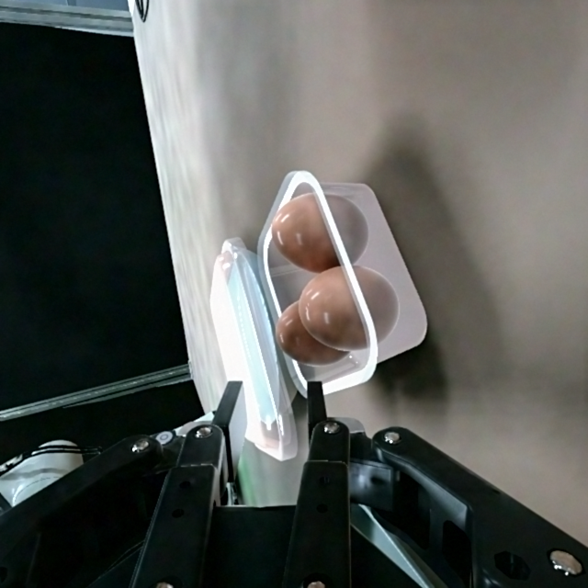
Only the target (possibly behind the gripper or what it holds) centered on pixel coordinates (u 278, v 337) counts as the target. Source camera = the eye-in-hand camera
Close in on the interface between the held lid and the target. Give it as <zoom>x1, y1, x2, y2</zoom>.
<zoom>100, 170, 420, 490</zoom>
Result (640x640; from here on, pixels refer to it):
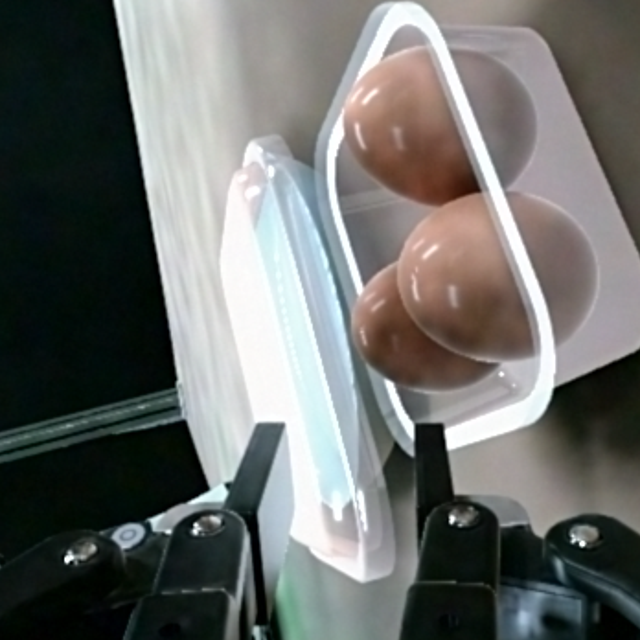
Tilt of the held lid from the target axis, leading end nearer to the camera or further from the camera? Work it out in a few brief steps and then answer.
If it were straight, the held lid would be seen about 76° from end-on
It's seen about 80° from end-on
Its rear end leans 80 - 76 = 4° further from the camera, so its leading end points nearer to the camera
=> Nearer
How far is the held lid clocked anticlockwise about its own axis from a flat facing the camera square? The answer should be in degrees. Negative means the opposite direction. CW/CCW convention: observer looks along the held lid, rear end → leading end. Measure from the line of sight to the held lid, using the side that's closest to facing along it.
7
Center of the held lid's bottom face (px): (305, 362)
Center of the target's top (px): (356, 335)
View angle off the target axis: 72 degrees
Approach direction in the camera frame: [0.91, -0.19, 0.38]
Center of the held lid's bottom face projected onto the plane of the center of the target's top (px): (356, 349)
